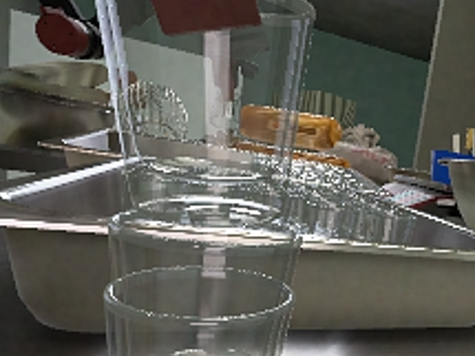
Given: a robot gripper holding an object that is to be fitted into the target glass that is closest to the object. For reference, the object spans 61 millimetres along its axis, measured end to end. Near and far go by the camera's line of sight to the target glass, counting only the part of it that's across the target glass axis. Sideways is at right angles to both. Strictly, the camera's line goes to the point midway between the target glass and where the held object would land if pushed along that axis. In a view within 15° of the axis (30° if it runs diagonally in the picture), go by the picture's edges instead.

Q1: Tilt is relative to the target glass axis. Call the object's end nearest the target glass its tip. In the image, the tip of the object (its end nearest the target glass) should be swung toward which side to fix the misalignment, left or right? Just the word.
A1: left
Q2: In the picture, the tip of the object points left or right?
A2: right
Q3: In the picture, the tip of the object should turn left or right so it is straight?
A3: left
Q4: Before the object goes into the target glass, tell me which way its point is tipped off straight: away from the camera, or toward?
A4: Away
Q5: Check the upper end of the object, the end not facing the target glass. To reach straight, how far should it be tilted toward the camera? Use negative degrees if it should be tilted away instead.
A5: -5°
